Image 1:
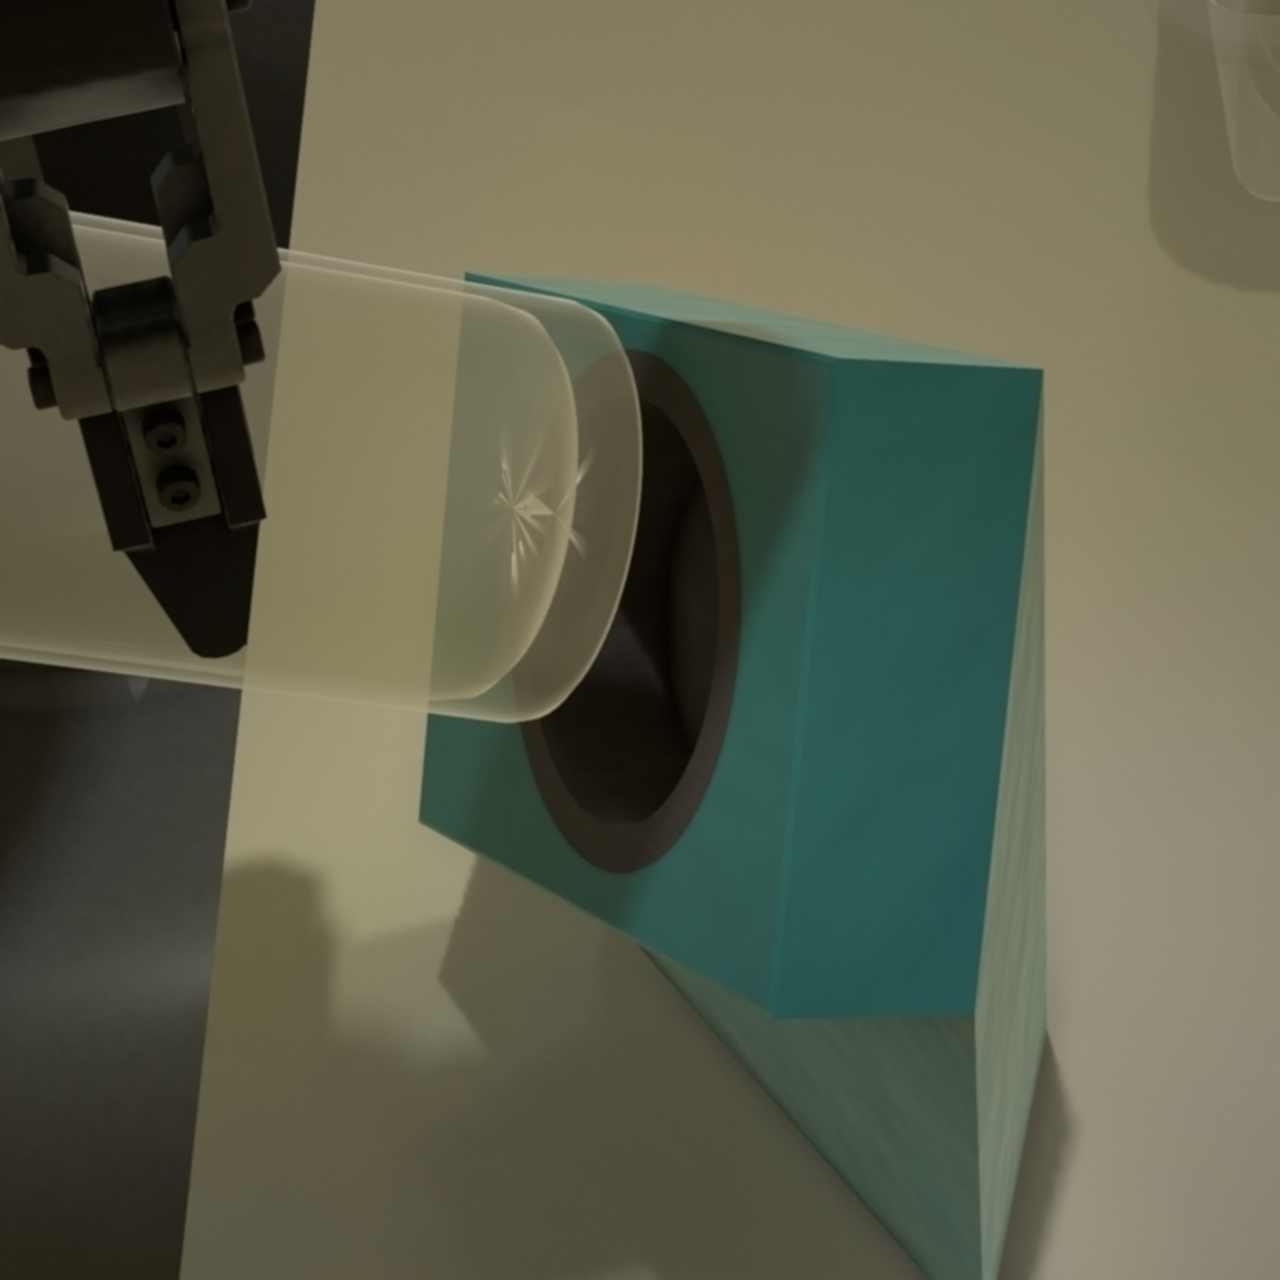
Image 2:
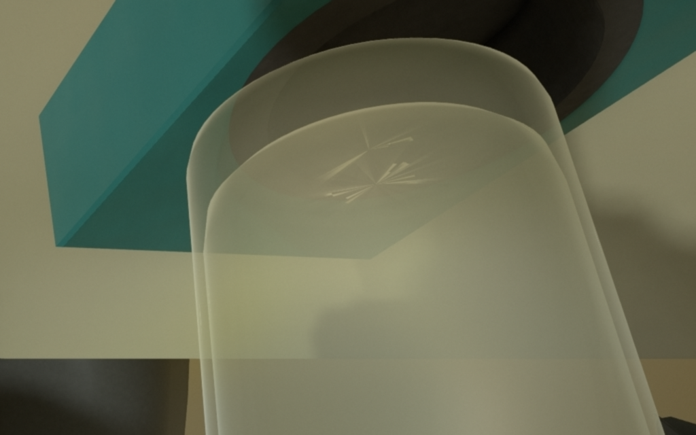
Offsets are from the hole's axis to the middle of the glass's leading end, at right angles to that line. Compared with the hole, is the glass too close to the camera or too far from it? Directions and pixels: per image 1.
Too far
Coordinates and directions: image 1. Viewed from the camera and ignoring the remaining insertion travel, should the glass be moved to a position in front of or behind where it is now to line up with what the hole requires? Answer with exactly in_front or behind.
in_front
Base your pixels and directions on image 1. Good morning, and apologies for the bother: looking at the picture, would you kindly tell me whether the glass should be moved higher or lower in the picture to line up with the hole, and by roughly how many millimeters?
Lower, by 13.8 mm
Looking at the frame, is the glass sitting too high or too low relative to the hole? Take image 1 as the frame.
Too high
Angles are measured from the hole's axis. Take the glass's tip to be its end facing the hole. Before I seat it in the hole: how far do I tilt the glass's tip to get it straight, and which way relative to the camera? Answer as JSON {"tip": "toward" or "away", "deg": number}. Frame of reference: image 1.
{"tip": "away", "deg": 3}
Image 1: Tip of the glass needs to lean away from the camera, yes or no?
Yes
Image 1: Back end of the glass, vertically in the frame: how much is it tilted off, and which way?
6°, up
